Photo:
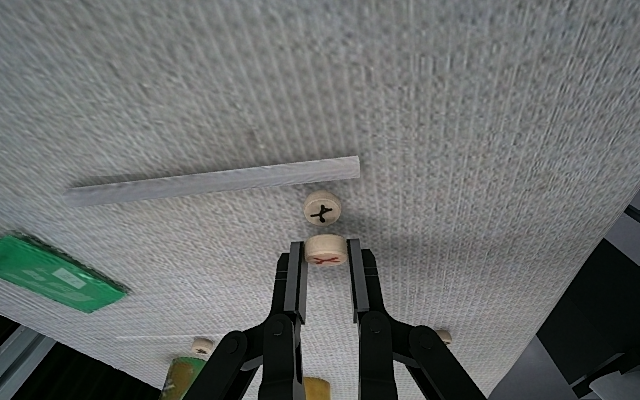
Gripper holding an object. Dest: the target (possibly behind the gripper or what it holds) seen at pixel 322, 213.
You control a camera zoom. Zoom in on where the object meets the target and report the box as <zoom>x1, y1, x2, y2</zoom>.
<zoom>280, 160, 380, 260</zoom>
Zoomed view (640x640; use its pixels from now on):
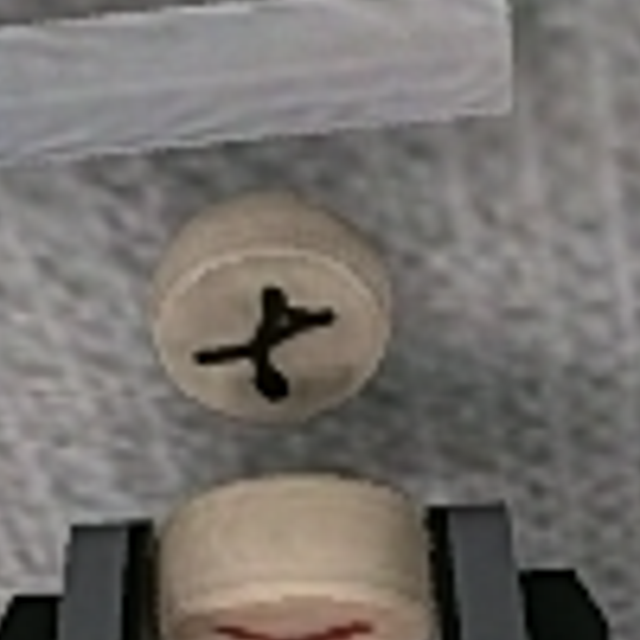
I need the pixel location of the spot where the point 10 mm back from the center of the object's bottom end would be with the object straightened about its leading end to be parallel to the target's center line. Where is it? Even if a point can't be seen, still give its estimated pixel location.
(294,610)
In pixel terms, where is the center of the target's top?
(270,344)
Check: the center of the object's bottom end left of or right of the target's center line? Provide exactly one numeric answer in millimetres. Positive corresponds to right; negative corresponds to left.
2
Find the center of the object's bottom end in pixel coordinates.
(293,521)
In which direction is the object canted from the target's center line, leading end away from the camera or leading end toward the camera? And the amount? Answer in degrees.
toward, 20 degrees
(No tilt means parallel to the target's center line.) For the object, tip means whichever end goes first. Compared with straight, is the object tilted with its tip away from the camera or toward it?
It's tilted with its tip toward the camera.
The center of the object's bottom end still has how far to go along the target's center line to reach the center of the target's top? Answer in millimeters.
24 mm
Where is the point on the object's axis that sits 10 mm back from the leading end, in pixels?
(296,630)
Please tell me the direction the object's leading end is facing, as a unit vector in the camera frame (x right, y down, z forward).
[-0.02, -0.85, 0.53]
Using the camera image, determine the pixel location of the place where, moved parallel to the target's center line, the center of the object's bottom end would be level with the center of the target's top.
(291,345)
